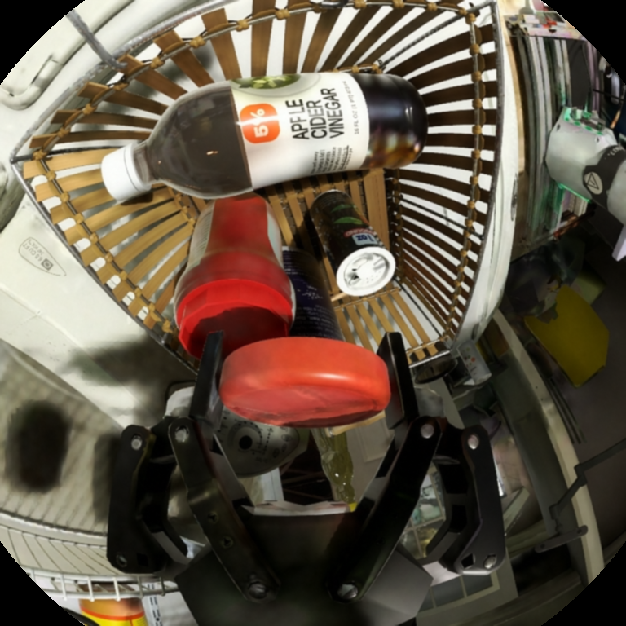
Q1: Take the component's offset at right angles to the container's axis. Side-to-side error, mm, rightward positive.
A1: 29.5 mm

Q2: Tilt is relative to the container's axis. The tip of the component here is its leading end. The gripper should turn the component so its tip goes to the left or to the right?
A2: So the tip goes to the left.

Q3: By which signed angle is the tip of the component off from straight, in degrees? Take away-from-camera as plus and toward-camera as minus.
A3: -5°

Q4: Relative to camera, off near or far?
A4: Near

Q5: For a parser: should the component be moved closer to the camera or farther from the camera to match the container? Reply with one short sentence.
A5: It should be moved farther from the camera.

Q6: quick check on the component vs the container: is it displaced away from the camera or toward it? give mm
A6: toward the camera, 15.9 mm
